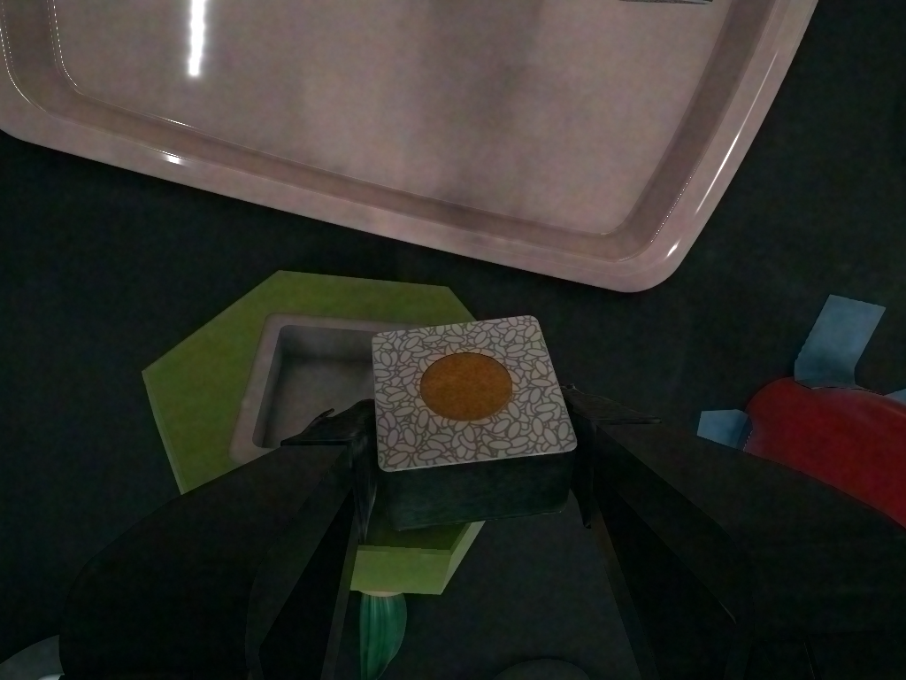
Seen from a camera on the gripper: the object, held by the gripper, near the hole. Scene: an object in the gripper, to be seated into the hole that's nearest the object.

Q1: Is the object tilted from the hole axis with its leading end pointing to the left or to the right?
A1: Right
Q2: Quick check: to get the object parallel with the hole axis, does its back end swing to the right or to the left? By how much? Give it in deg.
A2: Right, 10°
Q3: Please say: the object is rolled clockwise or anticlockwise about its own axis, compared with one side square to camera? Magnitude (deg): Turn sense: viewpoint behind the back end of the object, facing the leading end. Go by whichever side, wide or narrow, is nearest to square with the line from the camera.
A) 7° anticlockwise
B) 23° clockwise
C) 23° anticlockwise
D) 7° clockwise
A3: A
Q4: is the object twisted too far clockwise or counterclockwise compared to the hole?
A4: counterclockwise
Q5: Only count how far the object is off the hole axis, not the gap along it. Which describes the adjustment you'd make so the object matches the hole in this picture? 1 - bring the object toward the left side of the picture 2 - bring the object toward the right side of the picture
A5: 1
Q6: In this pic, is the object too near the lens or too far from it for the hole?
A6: Too near
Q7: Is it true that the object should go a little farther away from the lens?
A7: Yes
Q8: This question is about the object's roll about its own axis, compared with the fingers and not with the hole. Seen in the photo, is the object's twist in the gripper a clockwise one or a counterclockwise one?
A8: It's a counterclockwise twist.
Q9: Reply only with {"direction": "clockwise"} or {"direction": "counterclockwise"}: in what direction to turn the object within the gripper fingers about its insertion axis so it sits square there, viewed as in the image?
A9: {"direction": "clockwise"}
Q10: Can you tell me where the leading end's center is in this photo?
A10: (467, 448)
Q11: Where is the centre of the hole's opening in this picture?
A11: (350, 386)
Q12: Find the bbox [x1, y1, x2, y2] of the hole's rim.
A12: [249, 322, 432, 460]
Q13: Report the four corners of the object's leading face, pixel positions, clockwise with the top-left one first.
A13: (380, 394), (530, 377), (569, 511), (389, 534)
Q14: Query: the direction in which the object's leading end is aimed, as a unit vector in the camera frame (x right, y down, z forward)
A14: [0.03, 0.72, 0.70]
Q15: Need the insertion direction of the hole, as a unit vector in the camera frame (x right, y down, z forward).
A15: [-0.14, 0.71, 0.69]
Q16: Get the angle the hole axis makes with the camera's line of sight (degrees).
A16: 41°
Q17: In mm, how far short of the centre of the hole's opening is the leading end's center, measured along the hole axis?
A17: 8.2 mm
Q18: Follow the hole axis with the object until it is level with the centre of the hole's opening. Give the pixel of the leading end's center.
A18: (461, 469)
